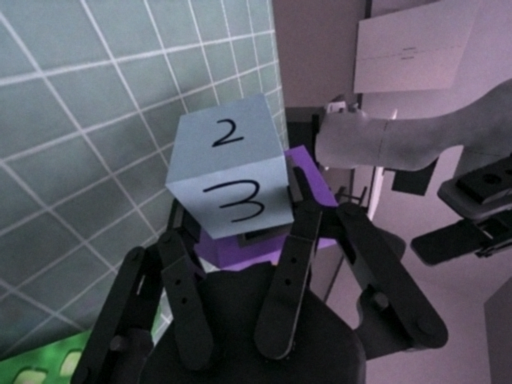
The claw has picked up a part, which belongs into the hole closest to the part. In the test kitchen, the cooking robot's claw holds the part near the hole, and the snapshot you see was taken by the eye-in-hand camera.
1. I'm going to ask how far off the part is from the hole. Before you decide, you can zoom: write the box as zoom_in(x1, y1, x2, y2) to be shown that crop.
zoom_in(150, 110, 380, 340)
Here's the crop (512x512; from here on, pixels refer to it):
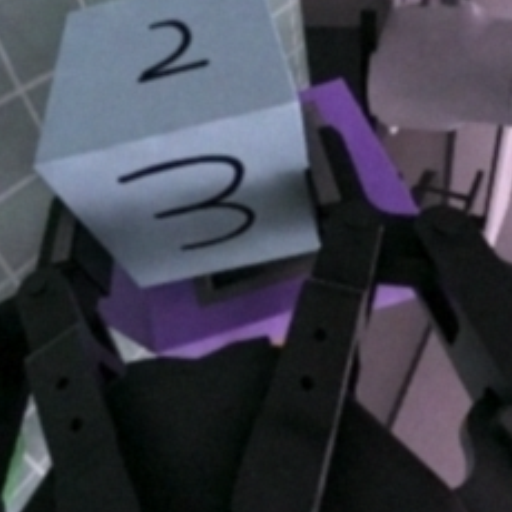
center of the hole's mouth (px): (263, 192)
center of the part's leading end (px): (219, 191)
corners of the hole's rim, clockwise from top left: (176, 153), (307, 110), (369, 239), (208, 291)
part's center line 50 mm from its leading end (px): (180, 97)
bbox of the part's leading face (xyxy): [140, 112, 320, 289]
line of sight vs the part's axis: 39 degrees
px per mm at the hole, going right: 2.2
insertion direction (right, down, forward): [0.18, 0.53, 0.83]
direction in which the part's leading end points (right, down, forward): [0.21, 0.60, 0.77]
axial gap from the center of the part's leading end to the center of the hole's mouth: 21.6 mm
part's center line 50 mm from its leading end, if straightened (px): (184, 108)
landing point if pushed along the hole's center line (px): (229, 216)
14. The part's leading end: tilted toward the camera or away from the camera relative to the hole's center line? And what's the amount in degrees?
toward, 6 degrees
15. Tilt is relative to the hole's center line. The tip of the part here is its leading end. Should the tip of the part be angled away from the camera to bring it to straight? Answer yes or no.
yes
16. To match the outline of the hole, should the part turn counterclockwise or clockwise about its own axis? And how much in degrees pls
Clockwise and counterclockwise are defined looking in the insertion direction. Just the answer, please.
counterclockwise, 7 degrees
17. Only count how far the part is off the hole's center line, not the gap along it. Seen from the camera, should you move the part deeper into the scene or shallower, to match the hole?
Deeper
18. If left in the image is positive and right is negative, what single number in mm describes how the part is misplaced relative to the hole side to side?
+17.5 mm
